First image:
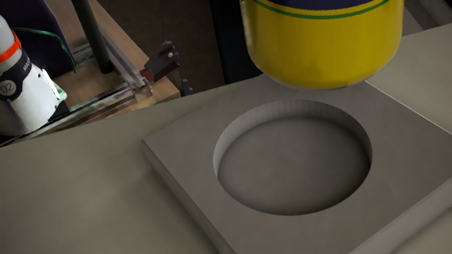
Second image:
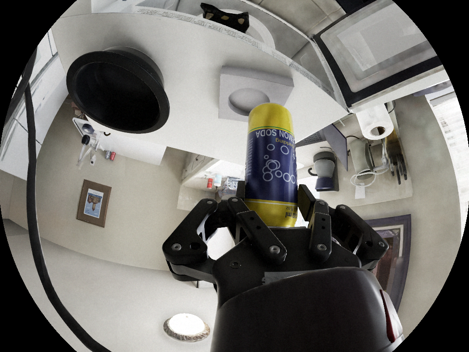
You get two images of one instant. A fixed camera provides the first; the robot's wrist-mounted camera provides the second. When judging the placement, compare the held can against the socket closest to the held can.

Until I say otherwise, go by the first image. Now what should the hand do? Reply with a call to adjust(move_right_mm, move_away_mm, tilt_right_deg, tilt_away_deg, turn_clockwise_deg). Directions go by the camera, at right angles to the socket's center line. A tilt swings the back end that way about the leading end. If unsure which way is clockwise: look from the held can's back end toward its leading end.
adjust(-14.8, -27.4, 1, -1, 0)
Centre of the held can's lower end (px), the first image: (322, 52)
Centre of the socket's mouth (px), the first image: (290, 151)
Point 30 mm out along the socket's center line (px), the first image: (285, 94)
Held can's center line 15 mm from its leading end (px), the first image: (320, 19)
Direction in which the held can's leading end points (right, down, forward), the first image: [0.16, 0.73, 0.66]
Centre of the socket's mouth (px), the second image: (248, 103)
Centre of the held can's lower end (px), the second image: (270, 115)
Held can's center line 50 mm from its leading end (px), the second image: (270, 146)
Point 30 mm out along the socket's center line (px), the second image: (247, 118)
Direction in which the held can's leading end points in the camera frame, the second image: [0.09, -0.94, 0.33]
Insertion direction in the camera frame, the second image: [0.10, -0.95, 0.30]
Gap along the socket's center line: 27.1 mm
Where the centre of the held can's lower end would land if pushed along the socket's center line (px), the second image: (269, 101)
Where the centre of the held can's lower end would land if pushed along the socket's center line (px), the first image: (323, 103)
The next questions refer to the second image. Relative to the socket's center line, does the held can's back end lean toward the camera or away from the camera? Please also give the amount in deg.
Toward, 1°
